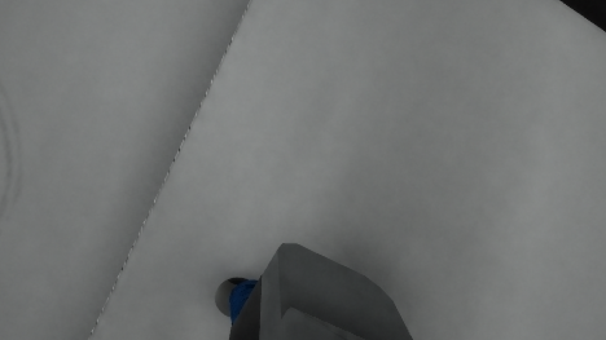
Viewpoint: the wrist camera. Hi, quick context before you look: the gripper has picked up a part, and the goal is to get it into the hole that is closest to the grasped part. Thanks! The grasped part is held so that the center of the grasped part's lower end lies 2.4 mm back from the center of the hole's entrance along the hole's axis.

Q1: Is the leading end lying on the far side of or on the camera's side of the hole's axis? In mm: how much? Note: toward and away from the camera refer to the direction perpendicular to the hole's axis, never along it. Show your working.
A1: Leading end at (250, 296), hole at (237, 298)
Gap along the axis ≈ 2.4 mm
Pushed straight in, it lands at (250, 290)
Its miss has a component of 9.0 px towards the camera
Scale that way ≈ 4.51 px/mm
Offset = 9.0 / 4.51 = 2.0 mm
Answer: camera's side, 2.0 mm

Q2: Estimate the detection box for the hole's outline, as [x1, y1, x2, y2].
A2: [215, 278, 259, 318]

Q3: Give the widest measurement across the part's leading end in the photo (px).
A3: 43 px

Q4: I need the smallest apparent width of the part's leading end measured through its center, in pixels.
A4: 35 px

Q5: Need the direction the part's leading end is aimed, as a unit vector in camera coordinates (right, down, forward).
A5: [-0.16, -0.38, 0.91]

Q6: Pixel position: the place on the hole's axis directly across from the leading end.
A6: (237, 304)
